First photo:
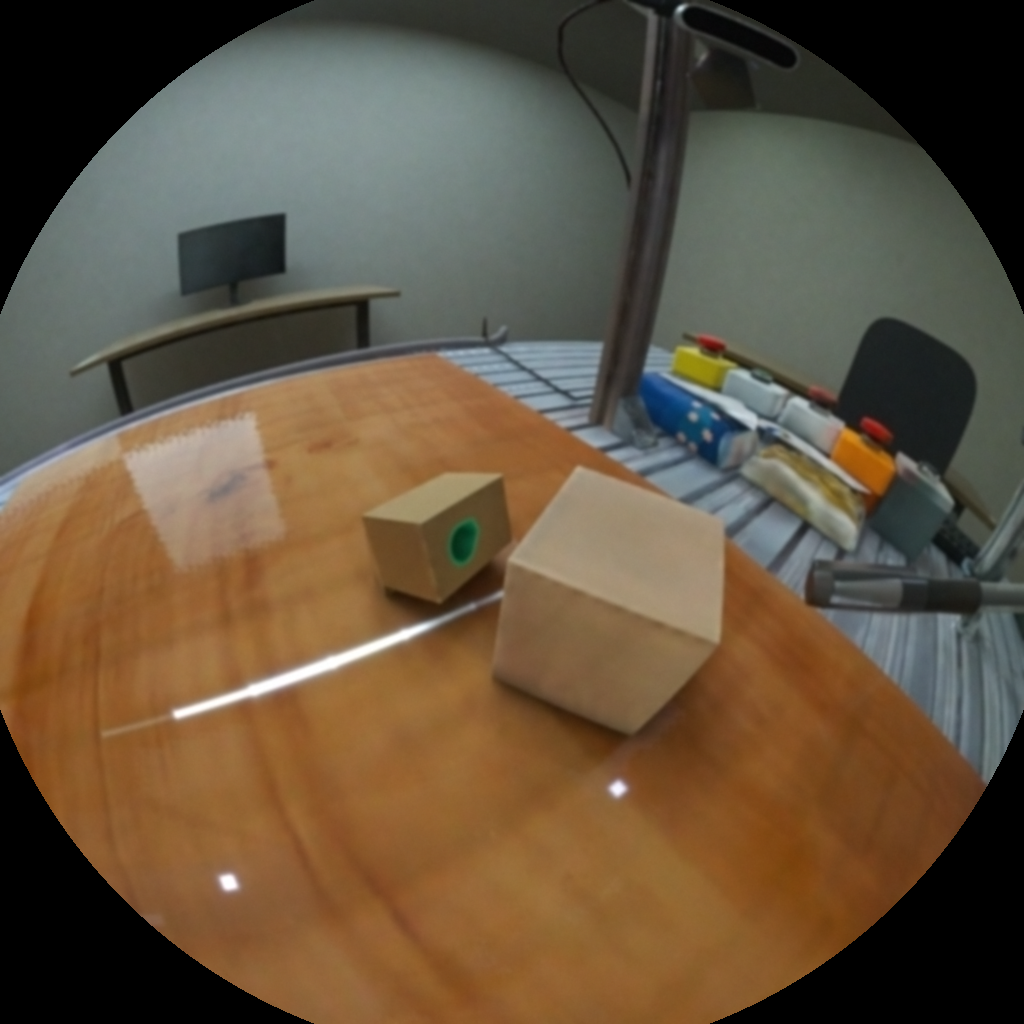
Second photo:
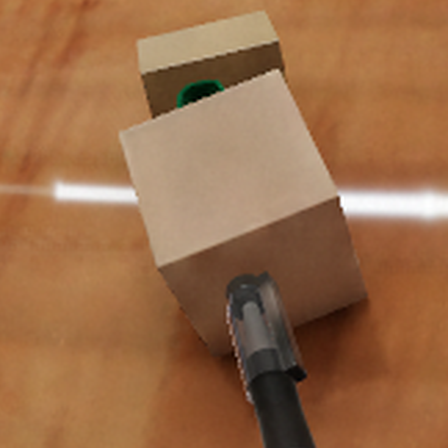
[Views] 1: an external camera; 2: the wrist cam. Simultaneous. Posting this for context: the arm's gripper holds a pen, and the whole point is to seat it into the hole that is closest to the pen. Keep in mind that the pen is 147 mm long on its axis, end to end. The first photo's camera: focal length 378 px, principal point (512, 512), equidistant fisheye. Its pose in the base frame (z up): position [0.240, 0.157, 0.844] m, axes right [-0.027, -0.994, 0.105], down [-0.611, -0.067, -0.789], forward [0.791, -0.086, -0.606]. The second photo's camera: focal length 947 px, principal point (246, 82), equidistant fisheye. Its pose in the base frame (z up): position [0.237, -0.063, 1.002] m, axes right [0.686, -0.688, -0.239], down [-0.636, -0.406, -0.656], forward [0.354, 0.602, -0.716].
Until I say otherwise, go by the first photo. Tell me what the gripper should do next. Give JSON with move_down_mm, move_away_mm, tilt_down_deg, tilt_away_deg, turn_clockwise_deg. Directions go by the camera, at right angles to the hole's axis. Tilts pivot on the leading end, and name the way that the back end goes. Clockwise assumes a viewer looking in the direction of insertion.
{"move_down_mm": 0.0, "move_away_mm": -0.1, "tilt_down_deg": 0, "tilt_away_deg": -1, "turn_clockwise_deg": 0}
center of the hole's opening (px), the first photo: (464, 541)
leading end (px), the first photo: (808, 583)
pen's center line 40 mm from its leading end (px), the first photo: (916, 591)
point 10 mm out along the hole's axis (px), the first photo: (485, 544)
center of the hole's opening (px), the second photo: (201, 99)
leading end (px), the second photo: (248, 287)
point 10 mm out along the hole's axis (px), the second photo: (204, 110)
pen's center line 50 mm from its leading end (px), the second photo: (285, 414)
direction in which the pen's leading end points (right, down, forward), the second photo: [-0.16, -0.41, 0.90]
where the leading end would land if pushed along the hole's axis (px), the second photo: (202, 99)
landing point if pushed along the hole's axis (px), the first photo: (464, 541)
